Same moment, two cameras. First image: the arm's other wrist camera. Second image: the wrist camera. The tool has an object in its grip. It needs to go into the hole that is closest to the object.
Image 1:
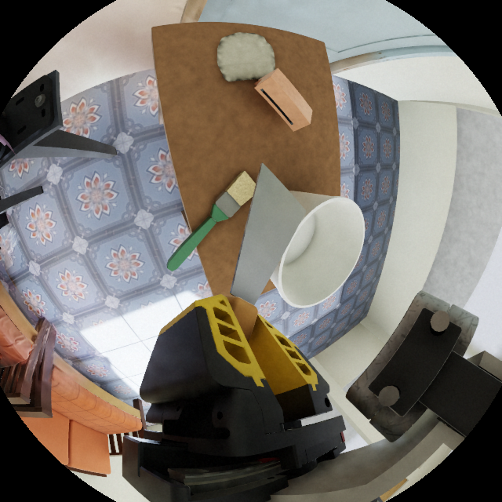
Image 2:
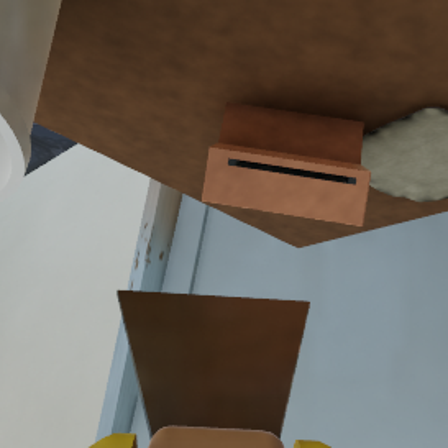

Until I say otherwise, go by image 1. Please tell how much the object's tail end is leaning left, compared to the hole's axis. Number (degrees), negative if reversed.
5

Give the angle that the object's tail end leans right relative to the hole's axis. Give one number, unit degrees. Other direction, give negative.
-5

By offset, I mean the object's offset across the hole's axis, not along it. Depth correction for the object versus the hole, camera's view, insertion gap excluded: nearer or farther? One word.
farther

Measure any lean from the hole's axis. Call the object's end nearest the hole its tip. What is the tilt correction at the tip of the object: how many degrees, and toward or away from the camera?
3° toward the camera

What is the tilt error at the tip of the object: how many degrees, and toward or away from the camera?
3° away from the camera

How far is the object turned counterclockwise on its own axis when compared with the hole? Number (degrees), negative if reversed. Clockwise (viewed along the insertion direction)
4

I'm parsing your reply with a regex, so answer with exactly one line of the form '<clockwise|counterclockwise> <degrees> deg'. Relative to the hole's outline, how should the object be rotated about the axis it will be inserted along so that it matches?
clockwise 4 deg
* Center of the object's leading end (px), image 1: (285, 188)
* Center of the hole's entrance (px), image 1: (277, 107)
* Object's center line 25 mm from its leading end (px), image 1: (277, 209)
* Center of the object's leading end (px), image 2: (214, 298)
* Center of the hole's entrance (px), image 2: (291, 171)
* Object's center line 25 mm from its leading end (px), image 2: (213, 323)
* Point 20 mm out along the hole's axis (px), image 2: (292, 174)
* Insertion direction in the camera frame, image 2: [0.06, -0.03, 1.00]

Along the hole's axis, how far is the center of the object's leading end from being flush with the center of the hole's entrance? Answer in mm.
Can't tell exactly from this far: probably 139 to 171 mm. A closer look would settle it.
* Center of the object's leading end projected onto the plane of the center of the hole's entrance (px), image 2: (243, 219)
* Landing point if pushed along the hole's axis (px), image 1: (304, 109)
